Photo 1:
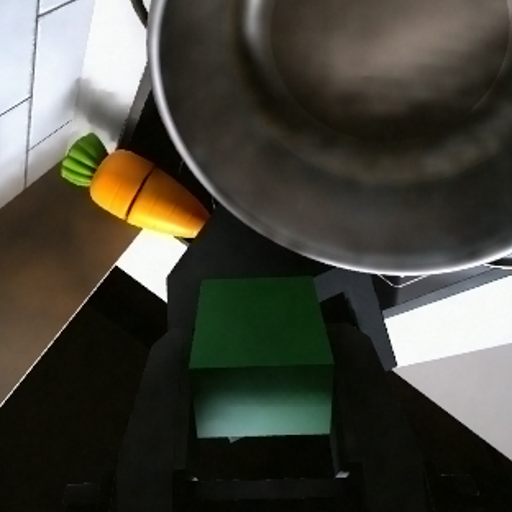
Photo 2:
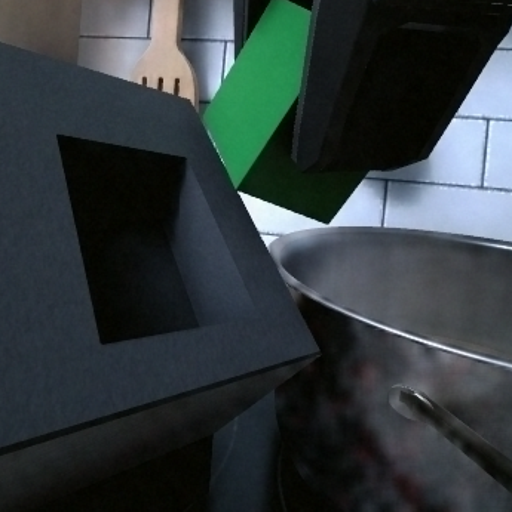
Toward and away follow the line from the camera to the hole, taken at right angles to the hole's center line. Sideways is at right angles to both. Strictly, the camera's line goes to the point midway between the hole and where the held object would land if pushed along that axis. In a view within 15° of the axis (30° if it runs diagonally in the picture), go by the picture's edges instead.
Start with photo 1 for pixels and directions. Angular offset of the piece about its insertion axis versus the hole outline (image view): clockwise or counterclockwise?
clockwise
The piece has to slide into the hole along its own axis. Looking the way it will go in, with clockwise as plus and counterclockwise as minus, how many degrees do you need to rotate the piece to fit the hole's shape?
-18.2°
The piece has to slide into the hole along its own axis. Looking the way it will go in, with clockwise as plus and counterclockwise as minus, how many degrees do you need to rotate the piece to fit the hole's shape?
-18.2°
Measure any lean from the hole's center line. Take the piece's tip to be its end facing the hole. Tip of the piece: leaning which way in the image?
Right
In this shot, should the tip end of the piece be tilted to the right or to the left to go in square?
It should be tilted to the left.
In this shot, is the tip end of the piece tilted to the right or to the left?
It's tilted to the right.
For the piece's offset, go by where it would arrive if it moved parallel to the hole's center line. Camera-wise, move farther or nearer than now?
Farther
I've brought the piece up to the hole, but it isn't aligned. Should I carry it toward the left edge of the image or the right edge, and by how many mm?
The right edge, 14.3 mm
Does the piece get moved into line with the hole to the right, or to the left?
right
